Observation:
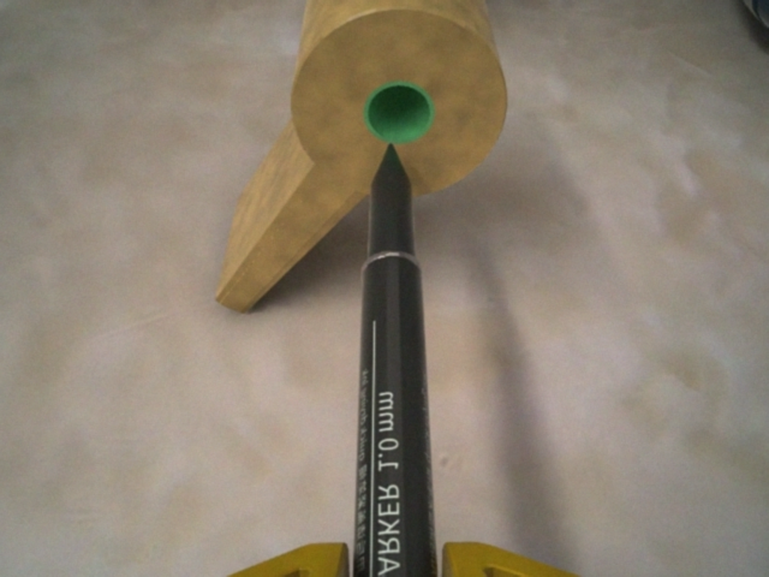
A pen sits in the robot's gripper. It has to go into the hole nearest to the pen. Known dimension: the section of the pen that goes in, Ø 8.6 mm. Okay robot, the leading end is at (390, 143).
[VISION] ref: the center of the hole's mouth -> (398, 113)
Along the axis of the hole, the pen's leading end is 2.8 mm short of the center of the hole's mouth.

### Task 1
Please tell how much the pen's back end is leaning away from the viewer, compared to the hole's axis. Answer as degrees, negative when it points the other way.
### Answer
0

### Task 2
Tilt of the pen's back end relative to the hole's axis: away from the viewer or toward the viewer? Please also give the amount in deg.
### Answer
0°

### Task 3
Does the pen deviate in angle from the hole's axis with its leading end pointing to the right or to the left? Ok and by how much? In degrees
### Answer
Right, 1°

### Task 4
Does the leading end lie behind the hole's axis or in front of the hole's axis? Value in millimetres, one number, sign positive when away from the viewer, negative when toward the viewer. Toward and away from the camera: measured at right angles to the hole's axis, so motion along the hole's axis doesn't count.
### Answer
5

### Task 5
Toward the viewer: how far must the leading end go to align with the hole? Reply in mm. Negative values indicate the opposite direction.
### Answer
5
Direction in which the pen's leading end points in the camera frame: [0.00, -0.71, 0.70]
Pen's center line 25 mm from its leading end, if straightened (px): (392, 217)
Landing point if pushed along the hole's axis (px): (390, 136)
